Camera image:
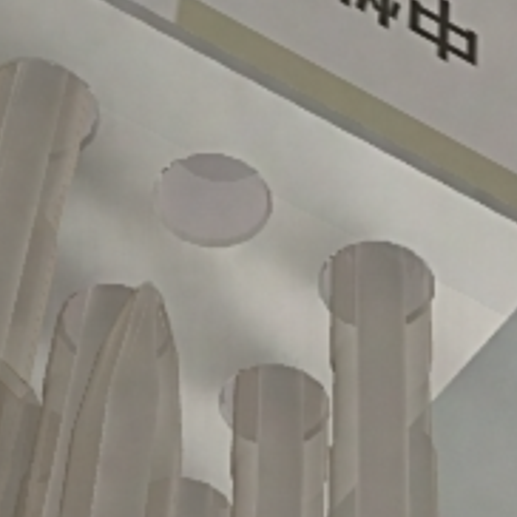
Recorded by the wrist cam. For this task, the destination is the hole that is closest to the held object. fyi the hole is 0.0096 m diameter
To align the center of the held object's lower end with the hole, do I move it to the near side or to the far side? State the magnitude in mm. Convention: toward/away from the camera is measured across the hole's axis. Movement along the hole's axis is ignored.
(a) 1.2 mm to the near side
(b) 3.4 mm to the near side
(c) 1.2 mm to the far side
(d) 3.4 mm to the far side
b
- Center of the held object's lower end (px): (147, 282)
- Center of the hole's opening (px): (211, 200)
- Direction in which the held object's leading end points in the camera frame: [0.01, -0.67, 0.75]
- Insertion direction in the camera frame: [0.04, -0.67, 0.74]
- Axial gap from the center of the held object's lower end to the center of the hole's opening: 8.3 mm
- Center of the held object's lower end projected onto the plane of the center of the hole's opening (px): (158, 222)
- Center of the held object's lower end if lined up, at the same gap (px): (203, 260)
